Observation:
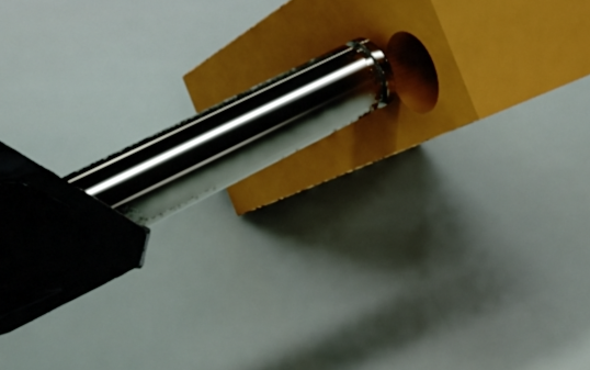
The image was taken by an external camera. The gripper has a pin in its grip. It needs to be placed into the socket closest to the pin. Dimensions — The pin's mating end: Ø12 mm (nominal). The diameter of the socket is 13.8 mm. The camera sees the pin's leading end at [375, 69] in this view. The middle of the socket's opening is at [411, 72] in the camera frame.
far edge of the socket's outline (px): [390, 80]
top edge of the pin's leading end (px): [359, 36]
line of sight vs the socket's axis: 58°
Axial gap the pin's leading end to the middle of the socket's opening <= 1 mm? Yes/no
yes
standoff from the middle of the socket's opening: 0.8 mm
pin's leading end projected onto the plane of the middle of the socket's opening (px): [379, 68]
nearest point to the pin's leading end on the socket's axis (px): [408, 74]
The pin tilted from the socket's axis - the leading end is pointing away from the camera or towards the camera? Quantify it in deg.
2° towards
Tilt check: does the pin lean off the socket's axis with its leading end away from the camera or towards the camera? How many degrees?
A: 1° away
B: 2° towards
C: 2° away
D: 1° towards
B
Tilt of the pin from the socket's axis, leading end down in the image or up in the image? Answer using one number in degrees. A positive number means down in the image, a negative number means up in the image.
-6
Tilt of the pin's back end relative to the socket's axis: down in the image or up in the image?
down
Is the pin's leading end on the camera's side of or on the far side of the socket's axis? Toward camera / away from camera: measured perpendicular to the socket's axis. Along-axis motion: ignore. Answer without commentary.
far side
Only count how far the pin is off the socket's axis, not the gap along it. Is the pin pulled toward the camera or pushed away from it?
pushed
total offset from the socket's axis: 9.4 mm
